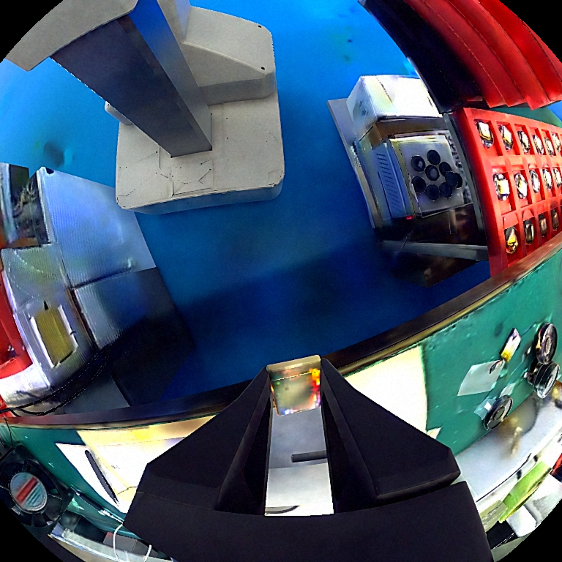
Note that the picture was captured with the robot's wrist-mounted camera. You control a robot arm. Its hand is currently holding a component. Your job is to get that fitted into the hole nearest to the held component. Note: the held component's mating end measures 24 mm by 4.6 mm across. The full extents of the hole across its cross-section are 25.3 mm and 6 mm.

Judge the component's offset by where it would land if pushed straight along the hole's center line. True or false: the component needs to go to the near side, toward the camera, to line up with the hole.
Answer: True
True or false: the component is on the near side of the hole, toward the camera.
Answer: False
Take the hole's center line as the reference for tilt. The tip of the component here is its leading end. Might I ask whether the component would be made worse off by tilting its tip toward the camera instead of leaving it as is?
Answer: No
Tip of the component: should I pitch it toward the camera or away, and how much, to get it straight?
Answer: Toward, 12°
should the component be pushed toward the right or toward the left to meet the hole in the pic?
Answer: toward the right
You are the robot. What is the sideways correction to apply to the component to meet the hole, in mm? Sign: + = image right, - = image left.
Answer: +5 mm
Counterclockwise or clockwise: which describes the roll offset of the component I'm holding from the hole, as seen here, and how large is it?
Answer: Counterclockwise, 8°.
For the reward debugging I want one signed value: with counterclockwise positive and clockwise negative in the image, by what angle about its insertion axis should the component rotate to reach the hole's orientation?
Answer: -8°
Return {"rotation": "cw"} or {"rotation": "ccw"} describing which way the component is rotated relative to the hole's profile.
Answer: {"rotation": "ccw"}
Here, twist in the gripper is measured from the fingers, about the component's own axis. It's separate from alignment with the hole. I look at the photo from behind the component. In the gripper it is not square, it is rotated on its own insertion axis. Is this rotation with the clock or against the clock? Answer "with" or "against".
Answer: against
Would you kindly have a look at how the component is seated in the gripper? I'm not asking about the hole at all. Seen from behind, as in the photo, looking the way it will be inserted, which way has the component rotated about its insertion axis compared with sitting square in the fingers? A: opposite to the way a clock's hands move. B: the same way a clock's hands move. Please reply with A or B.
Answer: A
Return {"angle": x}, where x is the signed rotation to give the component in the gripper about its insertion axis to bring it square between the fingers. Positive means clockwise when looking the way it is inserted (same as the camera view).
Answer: {"angle": 11}
